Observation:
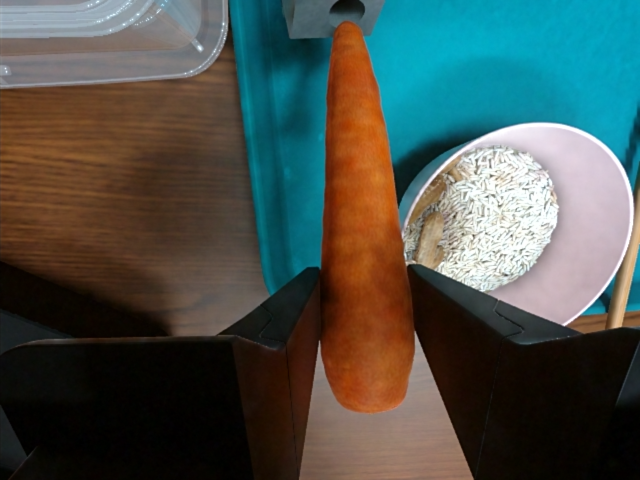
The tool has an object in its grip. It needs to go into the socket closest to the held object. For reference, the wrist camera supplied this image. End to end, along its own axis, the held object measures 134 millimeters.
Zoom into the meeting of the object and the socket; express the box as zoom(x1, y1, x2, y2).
zoom(230, 0, 420, 190)
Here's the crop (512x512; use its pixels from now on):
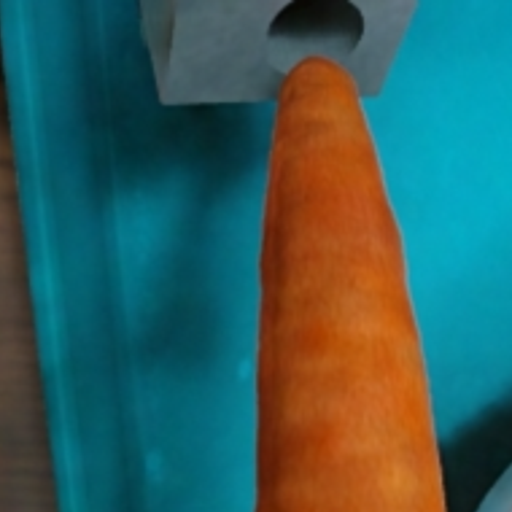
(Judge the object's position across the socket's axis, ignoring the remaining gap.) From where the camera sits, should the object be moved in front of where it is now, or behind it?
in front
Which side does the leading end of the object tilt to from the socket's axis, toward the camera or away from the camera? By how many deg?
away, 2°
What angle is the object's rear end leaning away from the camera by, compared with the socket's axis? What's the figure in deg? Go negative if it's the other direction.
-2
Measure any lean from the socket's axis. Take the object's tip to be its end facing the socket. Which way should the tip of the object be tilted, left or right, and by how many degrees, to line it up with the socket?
Left, 9 degrees
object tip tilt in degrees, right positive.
9
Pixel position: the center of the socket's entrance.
(314, 35)
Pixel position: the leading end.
(315, 64)
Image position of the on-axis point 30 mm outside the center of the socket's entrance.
(362, 238)
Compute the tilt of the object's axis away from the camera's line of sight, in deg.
48°
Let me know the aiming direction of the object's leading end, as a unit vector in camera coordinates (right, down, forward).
[-0.04, -0.99, 0.16]
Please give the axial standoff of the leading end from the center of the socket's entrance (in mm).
2.1 mm
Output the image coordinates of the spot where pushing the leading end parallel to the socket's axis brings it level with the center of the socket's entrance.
(311, 50)
